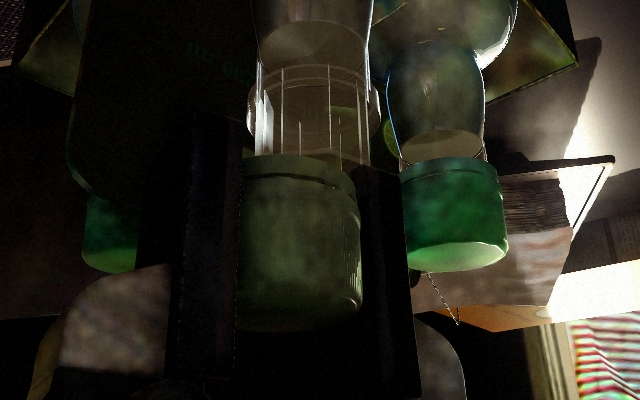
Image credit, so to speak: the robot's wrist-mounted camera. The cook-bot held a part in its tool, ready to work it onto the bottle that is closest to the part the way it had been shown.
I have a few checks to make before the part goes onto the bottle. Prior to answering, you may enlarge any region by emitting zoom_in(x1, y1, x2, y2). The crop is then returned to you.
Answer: zoom_in(60, 30, 430, 400)
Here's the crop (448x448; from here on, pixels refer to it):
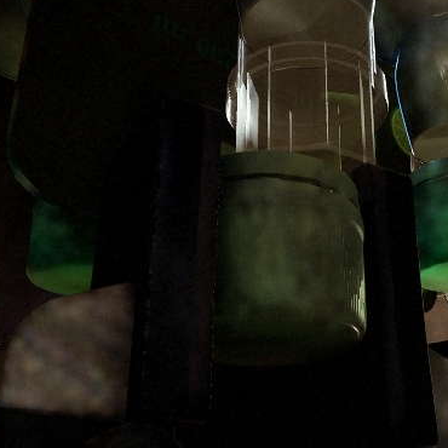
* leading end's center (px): [265, 198]
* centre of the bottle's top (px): [307, 177]
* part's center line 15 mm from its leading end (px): [265, 303]
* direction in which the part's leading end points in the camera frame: [-0.03, -0.89, 0.46]
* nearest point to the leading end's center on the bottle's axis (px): [308, 208]
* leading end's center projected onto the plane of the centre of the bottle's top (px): [265, 166]

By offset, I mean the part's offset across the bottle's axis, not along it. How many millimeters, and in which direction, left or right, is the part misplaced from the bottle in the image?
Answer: 5.9 mm, left

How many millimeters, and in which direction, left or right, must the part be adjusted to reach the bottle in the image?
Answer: 5.9 mm, right

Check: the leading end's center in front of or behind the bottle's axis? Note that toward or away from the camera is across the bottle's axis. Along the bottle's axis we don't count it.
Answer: in front

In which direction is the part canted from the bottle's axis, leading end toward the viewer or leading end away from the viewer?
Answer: away

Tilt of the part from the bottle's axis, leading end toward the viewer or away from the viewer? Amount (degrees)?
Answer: away, 4°

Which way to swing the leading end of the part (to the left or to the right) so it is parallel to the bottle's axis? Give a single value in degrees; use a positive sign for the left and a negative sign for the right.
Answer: -1
